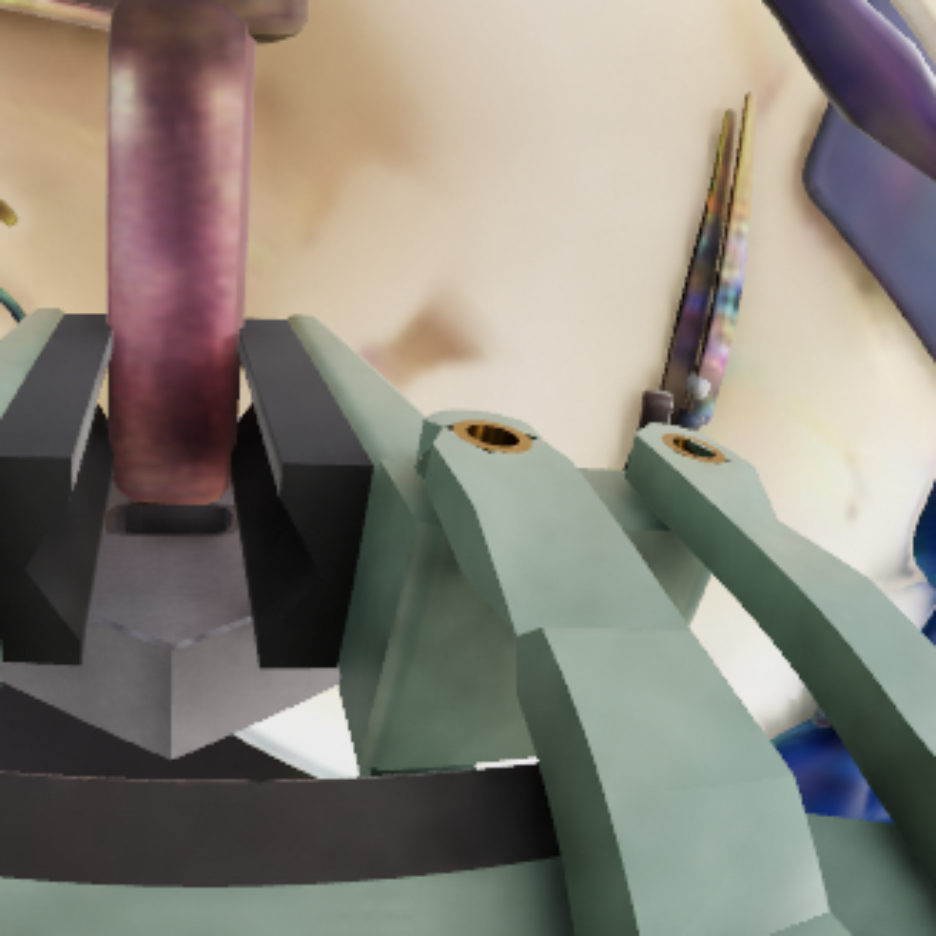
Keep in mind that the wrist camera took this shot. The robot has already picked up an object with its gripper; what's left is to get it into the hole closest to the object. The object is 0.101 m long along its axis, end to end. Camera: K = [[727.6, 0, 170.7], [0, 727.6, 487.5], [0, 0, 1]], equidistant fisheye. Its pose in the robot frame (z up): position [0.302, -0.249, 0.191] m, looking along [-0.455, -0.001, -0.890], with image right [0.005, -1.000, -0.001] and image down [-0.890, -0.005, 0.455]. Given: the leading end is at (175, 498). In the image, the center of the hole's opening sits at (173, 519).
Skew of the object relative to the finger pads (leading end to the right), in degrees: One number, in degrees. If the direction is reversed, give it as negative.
1
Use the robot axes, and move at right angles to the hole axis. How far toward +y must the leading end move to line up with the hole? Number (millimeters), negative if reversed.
0
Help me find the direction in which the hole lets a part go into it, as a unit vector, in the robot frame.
[-1.00, 0.00, 0.00]
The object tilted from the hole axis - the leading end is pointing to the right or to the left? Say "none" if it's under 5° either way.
none
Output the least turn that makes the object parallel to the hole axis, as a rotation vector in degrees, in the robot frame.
[0, 0, 0]
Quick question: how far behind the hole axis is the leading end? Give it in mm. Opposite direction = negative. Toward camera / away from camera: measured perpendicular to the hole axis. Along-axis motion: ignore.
-5
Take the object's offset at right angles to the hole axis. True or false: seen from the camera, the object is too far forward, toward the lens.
True
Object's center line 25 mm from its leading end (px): (177, 337)
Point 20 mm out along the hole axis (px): (174, 401)
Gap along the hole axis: 6 mm
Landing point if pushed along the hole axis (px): (174, 534)
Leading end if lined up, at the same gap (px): (173, 484)
